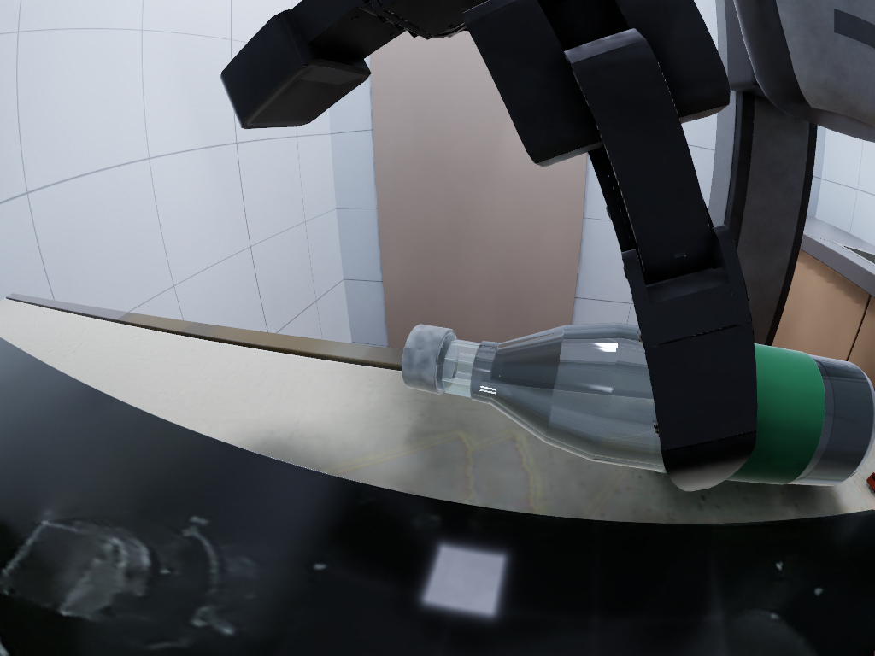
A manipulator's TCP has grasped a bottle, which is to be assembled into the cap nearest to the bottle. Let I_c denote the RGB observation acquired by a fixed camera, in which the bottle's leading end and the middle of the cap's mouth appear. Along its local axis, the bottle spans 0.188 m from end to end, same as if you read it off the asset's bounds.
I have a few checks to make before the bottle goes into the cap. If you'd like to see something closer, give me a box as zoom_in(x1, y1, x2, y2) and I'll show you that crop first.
zoom_in(390, 210, 640, 460)
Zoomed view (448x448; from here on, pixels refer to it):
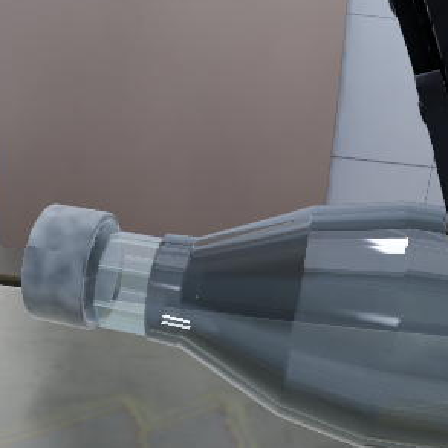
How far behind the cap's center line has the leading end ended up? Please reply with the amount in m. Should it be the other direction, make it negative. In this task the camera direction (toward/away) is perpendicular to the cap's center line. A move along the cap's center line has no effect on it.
-0.0015
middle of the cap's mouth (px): (102, 271)
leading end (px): (110, 278)
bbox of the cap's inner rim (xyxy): [83, 220, 118, 322]
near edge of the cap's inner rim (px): (85, 268)
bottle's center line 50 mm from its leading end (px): (319, 314)
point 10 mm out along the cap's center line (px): (141, 279)
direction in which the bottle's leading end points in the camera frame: [-0.93, -0.14, 0.33]
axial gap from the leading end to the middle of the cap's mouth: 0.0028 m
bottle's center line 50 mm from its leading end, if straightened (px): (319, 315)
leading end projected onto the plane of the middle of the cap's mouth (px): (99, 276)
